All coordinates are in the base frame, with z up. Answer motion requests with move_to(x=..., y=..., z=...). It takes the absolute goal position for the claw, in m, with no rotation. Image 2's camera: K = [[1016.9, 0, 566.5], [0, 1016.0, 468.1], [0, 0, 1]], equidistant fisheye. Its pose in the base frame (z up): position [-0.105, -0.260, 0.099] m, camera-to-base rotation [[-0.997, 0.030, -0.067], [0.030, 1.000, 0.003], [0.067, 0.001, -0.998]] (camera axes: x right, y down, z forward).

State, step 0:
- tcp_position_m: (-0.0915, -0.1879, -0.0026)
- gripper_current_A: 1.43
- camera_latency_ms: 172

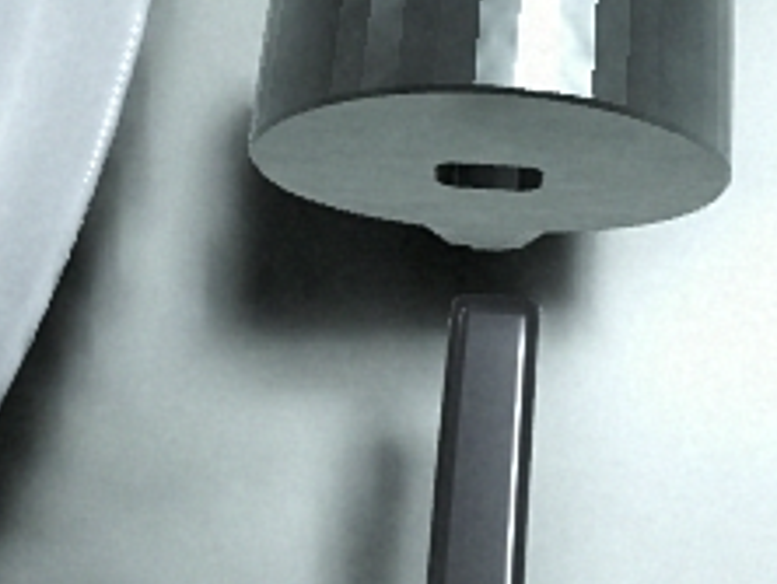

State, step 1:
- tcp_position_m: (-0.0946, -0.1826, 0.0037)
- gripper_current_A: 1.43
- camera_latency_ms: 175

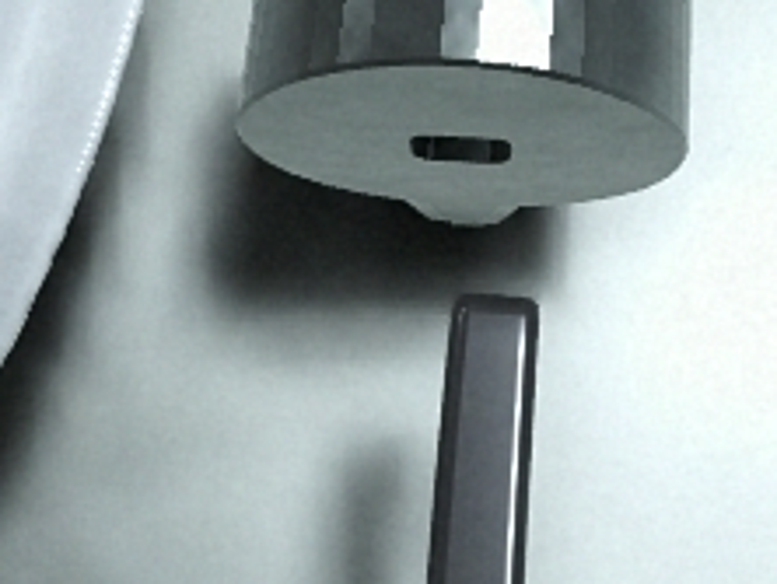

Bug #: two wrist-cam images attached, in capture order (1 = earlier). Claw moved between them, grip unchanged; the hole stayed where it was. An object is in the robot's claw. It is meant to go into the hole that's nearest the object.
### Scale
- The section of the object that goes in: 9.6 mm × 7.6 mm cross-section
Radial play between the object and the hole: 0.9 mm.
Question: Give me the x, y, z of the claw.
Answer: (-0.0946, -0.1826, 0.0037)
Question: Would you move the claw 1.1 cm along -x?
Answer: move_to(x=-0.1056, y=-0.1826, z=0.0037)
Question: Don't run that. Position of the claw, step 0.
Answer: (-0.0915, -0.1879, -0.0026)
